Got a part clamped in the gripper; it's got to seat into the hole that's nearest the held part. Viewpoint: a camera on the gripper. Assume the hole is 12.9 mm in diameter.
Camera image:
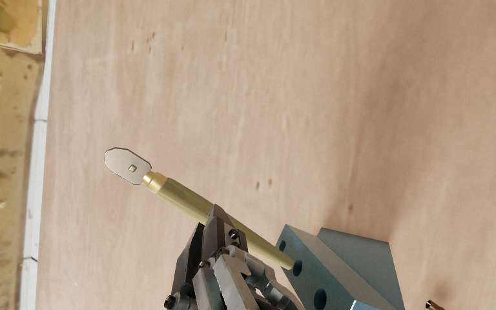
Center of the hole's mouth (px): (297, 267)
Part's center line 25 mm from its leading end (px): (265, 249)
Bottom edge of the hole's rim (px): (295, 276)
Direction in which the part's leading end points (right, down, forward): [0.76, 0.57, 0.31]
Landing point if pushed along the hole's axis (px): (296, 266)
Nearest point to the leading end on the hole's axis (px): (290, 265)
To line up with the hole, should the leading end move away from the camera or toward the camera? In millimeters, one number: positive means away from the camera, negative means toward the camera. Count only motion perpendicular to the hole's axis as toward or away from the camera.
-2
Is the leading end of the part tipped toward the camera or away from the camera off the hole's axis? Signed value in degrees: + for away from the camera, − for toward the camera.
11
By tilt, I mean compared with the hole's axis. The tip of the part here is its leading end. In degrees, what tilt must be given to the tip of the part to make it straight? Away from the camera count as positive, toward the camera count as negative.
-11°
